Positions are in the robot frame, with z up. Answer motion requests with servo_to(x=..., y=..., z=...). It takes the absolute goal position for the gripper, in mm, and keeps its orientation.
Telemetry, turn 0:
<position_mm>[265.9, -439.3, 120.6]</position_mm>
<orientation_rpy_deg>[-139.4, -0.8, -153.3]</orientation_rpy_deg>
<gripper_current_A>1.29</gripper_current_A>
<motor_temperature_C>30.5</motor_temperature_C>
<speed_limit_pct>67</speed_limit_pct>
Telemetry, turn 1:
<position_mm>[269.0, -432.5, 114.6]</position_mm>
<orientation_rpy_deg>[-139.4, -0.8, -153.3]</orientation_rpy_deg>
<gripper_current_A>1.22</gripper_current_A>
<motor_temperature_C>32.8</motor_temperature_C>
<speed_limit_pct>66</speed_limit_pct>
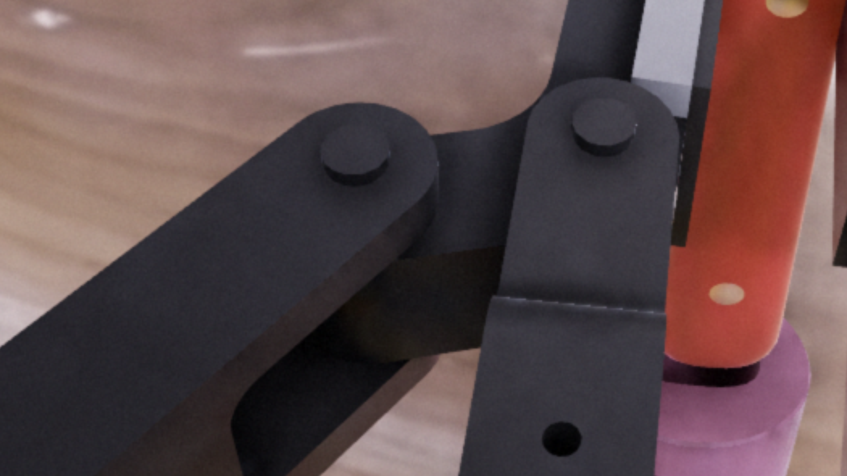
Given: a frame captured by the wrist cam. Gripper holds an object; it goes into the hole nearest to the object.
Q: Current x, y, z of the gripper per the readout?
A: [269.0, -432.5, 114.6]
